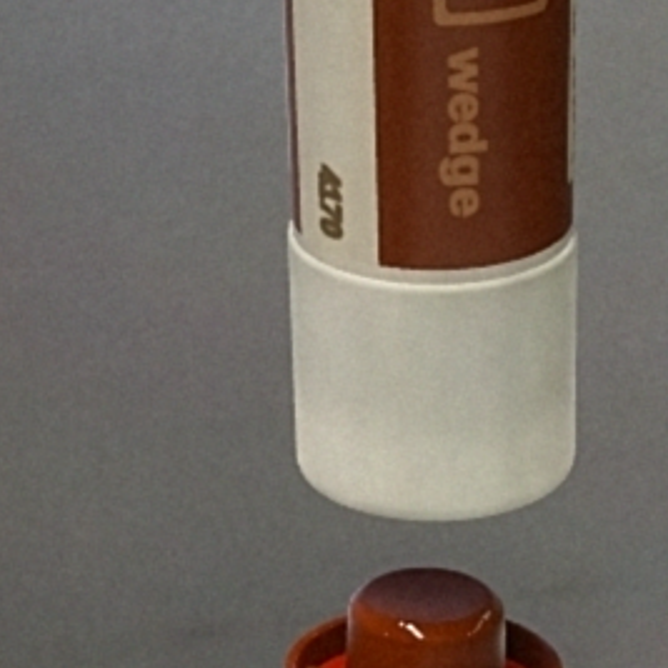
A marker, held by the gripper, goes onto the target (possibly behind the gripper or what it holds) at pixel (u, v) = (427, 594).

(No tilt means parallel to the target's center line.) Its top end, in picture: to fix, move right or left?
right
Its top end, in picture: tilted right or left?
left
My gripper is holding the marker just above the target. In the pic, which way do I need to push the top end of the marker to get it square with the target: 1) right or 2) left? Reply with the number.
1
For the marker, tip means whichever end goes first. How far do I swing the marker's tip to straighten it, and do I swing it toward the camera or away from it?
3°, toward the camera
